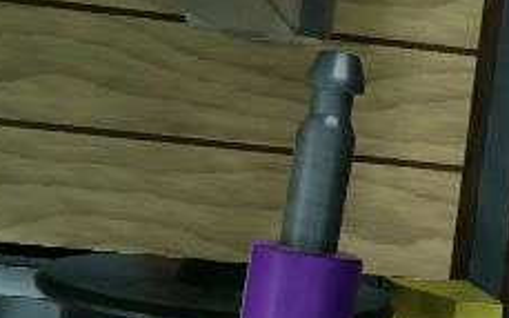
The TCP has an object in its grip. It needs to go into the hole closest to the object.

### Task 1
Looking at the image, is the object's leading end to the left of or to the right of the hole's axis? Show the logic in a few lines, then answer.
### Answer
Leading end at (339, 53), hole at (258, 34)
Gap along the axis ≈ 1.2 mm
Pushed straight in, it lands at (341, 41)
Its miss has a component of 83.3 px to the right
Scale that way ≈ 9.99 px/mm
Offset = 83.3 / 9.99 = 8.3 mm
So: right
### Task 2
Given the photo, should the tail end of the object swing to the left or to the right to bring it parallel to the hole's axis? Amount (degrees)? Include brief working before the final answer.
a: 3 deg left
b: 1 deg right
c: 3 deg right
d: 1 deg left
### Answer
Leading end at (339, 53)
20 mm back along its center line: (306, 251)
If it were straight, that would be at (318, 252)
The difference has a component of 11.6 px to the left
At about 9.83 px/mm, that's 11.6 / 9.83 = 1.2 mm
Its tail end leans asin(1.2 / 20) = 3° that way, so its leading end points to the right
So: c
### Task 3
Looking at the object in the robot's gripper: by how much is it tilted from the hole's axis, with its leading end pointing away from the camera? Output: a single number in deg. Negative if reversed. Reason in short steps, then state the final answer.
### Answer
If it were straight, the object would be seen about 87° from end-on
It's seen about 85° from end-on
Its tail end leans 87 - 85 = 2° nearer to the camera, so its leading end points further from the camera
So: 2
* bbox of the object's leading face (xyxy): [313, 48, 365, 58]
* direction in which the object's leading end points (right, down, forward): [0.16, -0.98, -0.11]
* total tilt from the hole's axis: 4 deg
